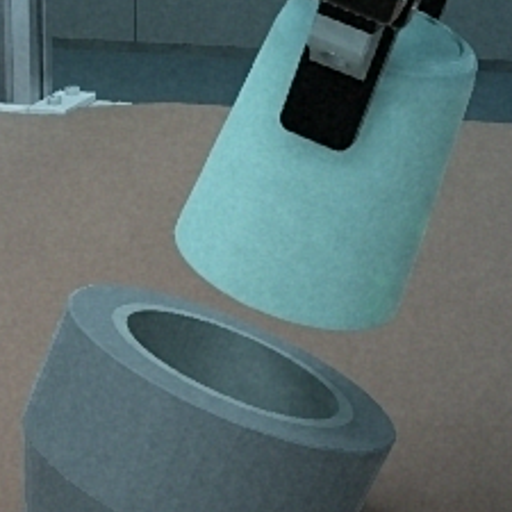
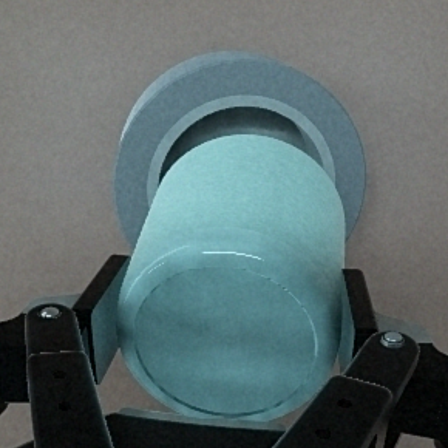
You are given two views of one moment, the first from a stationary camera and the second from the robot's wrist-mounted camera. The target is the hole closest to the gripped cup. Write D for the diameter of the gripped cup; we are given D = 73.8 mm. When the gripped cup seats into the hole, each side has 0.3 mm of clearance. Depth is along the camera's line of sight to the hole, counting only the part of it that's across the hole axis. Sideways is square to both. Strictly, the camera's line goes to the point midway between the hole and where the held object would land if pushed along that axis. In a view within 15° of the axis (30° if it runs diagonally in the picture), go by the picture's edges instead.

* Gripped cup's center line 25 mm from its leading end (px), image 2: [241, 256]
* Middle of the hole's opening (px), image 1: [232, 362]
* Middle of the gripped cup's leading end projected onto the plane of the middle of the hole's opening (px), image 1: [239, 369]
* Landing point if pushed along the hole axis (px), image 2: [234, 196]
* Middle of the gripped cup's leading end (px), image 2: [247, 229]
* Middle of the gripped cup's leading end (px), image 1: [287, 265]
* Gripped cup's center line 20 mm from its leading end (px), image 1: [309, 209]
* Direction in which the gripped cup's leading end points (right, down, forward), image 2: [0.01, -0.17, 0.99]
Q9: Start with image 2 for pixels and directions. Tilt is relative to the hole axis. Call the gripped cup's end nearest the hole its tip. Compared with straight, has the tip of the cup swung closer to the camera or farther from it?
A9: farther
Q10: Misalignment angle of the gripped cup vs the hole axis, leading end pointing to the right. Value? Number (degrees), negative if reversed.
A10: 12
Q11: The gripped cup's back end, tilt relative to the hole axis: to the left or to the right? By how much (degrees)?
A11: 12 degrees left
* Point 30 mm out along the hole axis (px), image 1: [271, 279]
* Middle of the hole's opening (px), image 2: [243, 189]
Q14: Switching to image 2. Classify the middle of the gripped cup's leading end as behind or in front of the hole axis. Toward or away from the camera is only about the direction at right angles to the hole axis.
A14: Behind
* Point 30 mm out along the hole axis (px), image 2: [254, 214]
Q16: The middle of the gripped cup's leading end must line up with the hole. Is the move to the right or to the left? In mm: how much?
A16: 5 mm right
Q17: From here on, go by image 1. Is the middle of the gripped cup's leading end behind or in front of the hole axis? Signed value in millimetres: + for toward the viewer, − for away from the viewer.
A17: 4
